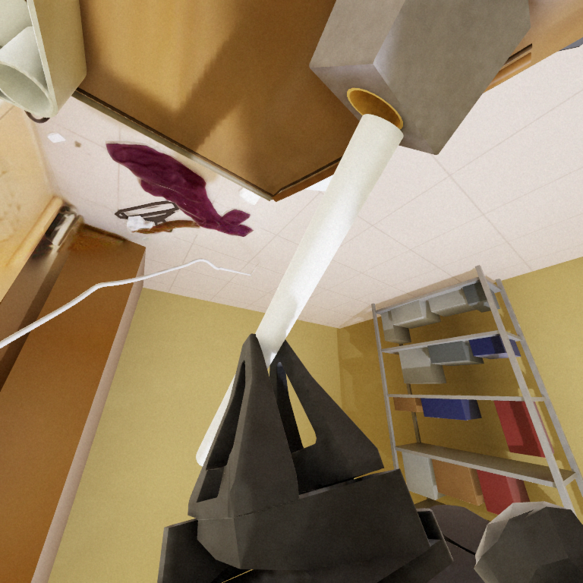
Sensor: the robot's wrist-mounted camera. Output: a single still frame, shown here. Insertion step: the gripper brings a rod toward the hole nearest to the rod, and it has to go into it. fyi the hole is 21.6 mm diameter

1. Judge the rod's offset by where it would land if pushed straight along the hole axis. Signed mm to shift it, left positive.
5.6 mm

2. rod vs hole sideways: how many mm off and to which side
5.6 mm, right

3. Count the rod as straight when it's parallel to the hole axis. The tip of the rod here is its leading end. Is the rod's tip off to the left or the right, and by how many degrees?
The left, 3°

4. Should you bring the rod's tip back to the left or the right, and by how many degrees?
The right, 3°
